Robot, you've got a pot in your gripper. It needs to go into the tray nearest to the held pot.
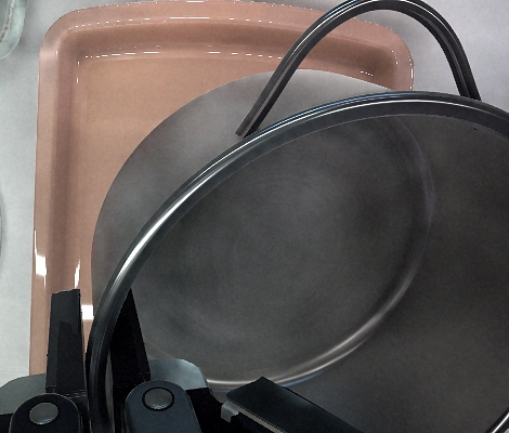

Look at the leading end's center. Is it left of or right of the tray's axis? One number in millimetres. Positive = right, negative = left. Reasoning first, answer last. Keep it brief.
Leading end at (267, 246), tray at (208, 273)
Gap along the axis ≈ 52.9 mm
Pushed straight in, it lands at (249, 221)
Its miss has a component of 39.6 px right
Scale that way ≈ 2.4 px/mm
Offset = 39.6 / 2.4 = 16.5 mm
Answer: 16.5
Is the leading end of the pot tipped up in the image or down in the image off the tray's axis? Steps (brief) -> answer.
Leading end at (267, 246)
50 mm back along its center line: (342, 344)
If it were straight, that would be at (298, 288)
The difference has a component of 61.0 px down in the image
At about 4.12 px/mm, that's 61.0 / 4.12 = 14.8 mm
Its tail end leans asin(14.8 / 50) = 17° that way, so its leading end points up in the image
Answer: up
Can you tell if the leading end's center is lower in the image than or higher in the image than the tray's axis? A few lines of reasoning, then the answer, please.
Leading end at (267, 246), tray at (208, 273)
Gap along the axis ≈ 52.9 mm
Pushed straight in, it lands at (249, 221)
Its miss has a component of 52.9 px up in the image
Scale that way ≈ 2.34 px/mm
Offset = 52.9 / 2.34 = 22.6 mm
Answer: higher
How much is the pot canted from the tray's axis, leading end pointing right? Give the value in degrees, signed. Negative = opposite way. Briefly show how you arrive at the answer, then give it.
Leading end at (267, 246)
50 mm back along its center line: (342, 344)
If it were straight, that would be at (298, 288)
The difference has a component of 50.2 px right
At about 4.32 px/mm, that's 50.2 / 4.32 = 11.6 mm
Its tail end leans asin(11.6 / 50) = 13° that way, so its leading end points left
Answer: -13
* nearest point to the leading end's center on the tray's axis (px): (214, 313)
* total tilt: 22°
